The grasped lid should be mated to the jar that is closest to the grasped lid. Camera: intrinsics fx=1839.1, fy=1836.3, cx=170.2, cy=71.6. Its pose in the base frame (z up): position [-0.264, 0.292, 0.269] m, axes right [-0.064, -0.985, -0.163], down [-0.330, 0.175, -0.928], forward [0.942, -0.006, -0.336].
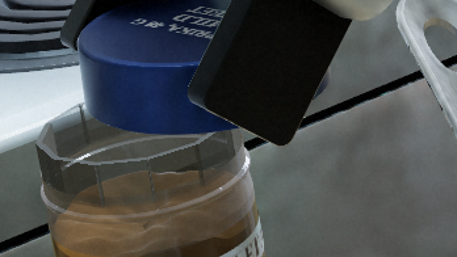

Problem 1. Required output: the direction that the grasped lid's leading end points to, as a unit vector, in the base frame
[0.01, 0.04, -1.00]
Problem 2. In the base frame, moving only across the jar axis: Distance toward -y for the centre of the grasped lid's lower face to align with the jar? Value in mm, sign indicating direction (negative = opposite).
-15.5
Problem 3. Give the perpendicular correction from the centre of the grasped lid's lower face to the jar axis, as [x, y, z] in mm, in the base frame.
[20.4, 15.5, 0.0]
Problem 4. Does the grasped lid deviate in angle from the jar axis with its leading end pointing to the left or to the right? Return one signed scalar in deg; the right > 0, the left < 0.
-2
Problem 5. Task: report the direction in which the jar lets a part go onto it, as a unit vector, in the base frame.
[0.00, 0.00, -1.00]
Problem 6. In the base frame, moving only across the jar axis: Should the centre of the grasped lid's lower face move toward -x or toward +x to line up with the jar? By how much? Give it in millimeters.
+x, 20.4 mm
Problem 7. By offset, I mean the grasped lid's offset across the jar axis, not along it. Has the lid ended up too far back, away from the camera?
No
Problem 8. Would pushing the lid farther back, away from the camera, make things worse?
No
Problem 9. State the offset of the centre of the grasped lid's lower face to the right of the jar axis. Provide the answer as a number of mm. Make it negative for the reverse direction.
15.5
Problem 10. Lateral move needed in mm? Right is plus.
-15.5 mm
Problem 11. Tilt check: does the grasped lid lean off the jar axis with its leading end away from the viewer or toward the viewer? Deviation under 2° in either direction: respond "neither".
neither
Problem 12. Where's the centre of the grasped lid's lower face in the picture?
(207,87)
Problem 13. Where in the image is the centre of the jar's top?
(135,122)
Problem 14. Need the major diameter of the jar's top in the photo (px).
201 px
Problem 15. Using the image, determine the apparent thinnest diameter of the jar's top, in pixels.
72 px
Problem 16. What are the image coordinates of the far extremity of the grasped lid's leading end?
(197,46)
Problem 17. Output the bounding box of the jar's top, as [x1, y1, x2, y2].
[36, 85, 233, 164]
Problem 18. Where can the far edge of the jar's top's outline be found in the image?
(131,88)
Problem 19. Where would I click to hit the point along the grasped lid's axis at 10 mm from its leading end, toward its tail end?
(201,39)
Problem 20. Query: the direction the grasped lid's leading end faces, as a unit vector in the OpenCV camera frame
[0.12, 0.93, 0.34]
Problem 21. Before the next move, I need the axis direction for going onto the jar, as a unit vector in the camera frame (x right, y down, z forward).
[0.16, 0.93, 0.34]
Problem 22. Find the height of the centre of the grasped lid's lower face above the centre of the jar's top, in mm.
12.6 mm
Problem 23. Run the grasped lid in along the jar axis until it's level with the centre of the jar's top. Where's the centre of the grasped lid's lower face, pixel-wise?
(217,145)
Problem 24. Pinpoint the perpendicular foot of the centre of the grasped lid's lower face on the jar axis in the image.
(125,66)
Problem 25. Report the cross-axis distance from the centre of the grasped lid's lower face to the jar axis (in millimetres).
25.6 mm
